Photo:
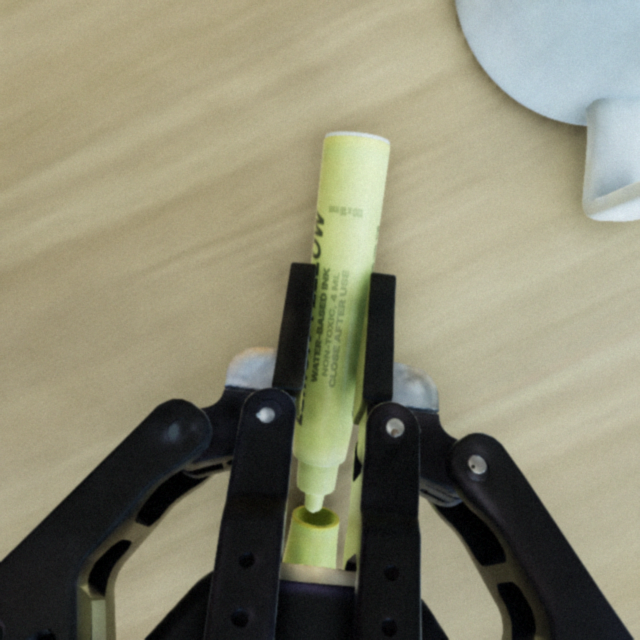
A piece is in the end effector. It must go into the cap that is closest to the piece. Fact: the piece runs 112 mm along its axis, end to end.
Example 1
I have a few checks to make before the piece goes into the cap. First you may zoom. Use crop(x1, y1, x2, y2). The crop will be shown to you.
crop(200, 410, 390, 600)
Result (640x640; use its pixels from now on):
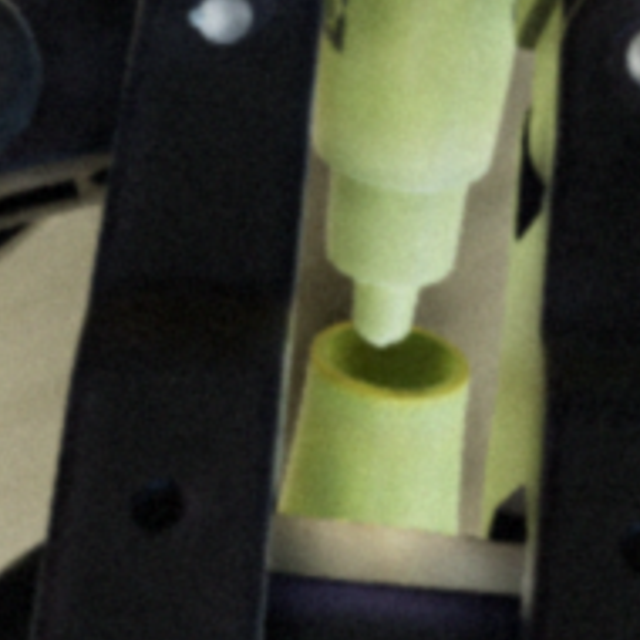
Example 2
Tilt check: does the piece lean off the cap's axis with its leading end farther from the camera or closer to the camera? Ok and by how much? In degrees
4 degrees farther
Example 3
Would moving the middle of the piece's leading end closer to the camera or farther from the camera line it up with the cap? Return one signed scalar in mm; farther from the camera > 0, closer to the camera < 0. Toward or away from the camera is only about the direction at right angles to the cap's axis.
9
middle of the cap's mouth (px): (391, 356)
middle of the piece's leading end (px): (378, 346)
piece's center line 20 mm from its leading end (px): (403, 142)
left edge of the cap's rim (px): (326, 346)
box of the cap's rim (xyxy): [326, 325, 455, 390]
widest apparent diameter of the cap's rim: 131 px
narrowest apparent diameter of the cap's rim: 61 px
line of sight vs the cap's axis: 64 degrees
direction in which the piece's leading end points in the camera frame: [-0.11, 0.98, 0.16]
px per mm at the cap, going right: 10.2
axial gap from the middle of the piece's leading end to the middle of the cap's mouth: 5 mm
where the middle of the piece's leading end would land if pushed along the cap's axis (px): (370, 402)
